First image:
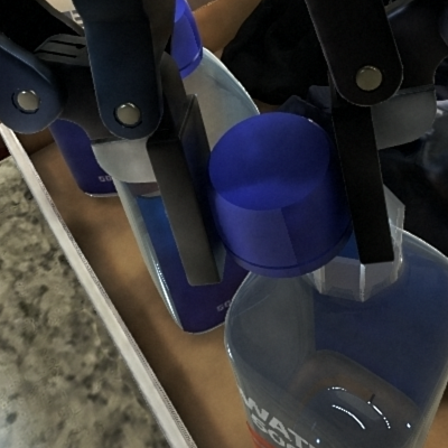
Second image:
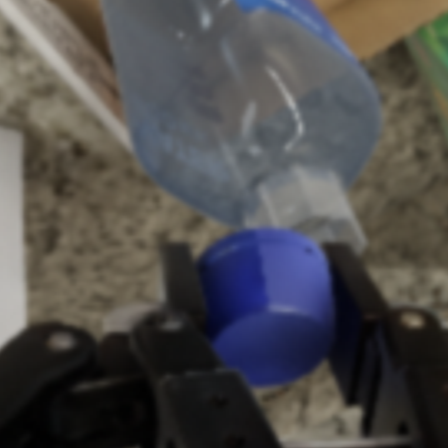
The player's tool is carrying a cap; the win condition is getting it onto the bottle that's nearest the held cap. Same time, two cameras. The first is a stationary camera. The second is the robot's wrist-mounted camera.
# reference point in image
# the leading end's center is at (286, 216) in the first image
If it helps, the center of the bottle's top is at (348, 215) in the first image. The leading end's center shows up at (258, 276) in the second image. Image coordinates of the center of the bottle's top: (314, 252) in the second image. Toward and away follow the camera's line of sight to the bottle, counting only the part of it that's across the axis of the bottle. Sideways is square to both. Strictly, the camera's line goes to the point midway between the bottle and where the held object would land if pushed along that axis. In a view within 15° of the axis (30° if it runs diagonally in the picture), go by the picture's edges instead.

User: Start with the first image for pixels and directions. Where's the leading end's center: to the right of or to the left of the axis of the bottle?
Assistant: Left

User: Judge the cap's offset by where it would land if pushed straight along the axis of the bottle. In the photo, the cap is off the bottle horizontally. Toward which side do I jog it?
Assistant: The right side

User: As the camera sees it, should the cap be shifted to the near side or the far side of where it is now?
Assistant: the far side

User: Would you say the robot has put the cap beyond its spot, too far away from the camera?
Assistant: No

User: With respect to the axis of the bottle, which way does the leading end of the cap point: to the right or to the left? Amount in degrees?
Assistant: 6° right

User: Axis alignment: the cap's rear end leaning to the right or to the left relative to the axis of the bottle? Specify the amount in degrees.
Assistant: 6° left

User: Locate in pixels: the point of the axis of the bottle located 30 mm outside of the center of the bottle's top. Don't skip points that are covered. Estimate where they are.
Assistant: (349, 131)

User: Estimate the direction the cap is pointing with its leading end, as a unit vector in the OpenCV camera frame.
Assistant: [0.24, 0.68, 0.69]

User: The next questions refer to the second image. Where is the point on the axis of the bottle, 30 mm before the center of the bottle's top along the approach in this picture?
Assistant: (353, 352)

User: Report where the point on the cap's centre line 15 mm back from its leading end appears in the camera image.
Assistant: (266, 327)

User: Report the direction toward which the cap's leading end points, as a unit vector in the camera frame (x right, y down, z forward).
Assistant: [0.00, -0.68, 0.74]

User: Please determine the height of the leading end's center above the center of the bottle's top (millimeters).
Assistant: 4.5

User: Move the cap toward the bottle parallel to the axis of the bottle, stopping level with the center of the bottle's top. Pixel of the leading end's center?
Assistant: (253, 262)

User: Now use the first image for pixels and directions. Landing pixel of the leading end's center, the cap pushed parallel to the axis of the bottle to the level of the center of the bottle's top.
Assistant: (287, 226)

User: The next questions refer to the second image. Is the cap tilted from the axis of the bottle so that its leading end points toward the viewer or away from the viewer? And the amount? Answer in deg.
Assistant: 2° away
